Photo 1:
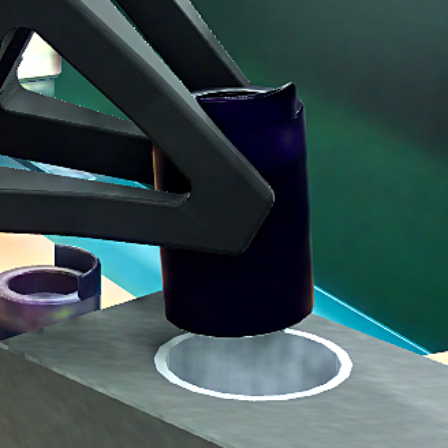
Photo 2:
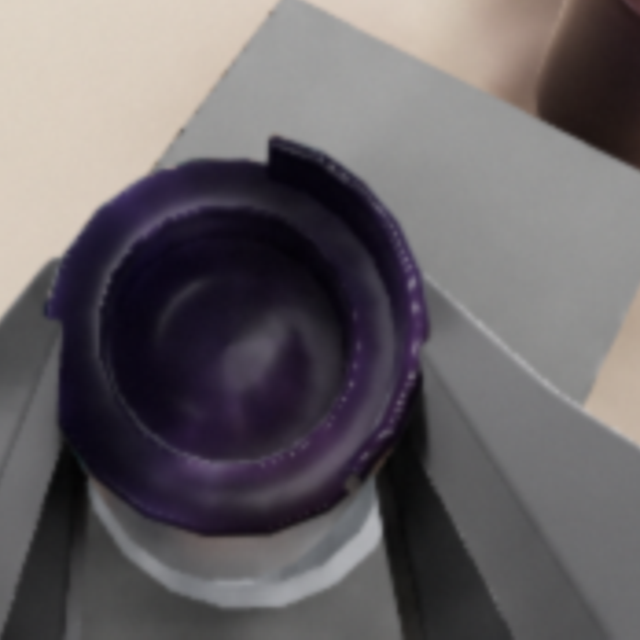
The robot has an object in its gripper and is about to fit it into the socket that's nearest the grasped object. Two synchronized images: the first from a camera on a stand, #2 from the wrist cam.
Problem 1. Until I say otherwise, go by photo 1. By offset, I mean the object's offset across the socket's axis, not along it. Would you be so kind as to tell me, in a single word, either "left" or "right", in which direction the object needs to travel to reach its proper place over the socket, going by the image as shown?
right

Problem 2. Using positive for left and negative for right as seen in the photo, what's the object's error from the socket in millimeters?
+3.1 mm

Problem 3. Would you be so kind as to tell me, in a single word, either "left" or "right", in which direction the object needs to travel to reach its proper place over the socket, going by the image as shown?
right

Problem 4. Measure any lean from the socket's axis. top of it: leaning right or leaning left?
left

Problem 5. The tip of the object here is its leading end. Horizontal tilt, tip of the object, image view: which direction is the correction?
Left

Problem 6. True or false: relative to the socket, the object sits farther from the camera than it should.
True
